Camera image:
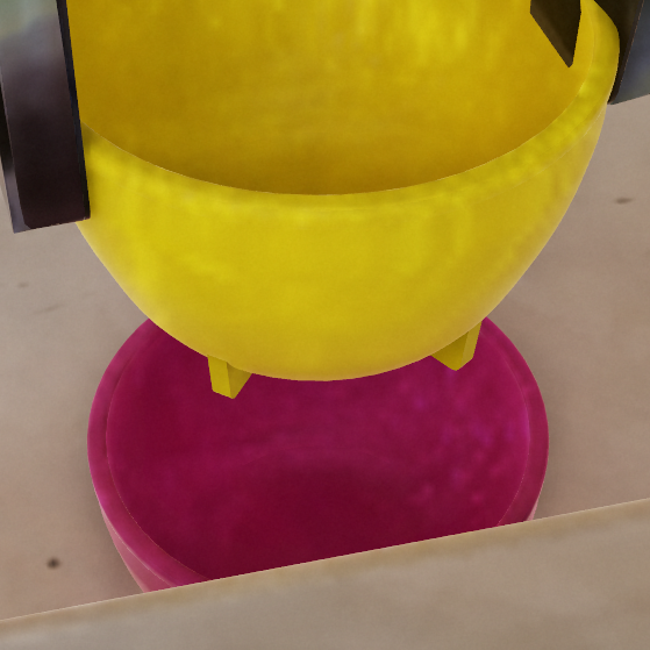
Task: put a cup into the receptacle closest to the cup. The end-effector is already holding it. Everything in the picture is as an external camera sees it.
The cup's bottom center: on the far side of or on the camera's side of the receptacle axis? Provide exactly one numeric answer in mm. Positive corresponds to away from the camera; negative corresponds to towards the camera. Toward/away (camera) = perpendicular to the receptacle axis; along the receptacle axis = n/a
-0.2

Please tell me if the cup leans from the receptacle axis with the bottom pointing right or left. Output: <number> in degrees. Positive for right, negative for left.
-1

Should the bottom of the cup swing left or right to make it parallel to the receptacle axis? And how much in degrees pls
Right, 1 degree

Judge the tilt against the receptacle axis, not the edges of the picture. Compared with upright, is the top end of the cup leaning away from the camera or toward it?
away

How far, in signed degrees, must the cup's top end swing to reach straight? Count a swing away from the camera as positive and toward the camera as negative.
-2°
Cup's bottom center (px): (315, 268)
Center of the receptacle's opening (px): (316, 417)
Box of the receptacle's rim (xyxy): [105, 268, 530, 600]
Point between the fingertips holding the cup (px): (319, 124)
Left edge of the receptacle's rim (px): (104, 419)
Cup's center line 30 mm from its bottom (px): (316, 52)
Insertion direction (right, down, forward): [0.03, 0.70, 0.71]
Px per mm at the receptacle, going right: 7.8
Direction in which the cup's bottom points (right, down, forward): [0.02, 0.72, 0.69]
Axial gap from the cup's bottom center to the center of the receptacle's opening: 27.0 mm
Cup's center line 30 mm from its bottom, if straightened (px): (312, 57)
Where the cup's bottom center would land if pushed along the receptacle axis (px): (317, 418)
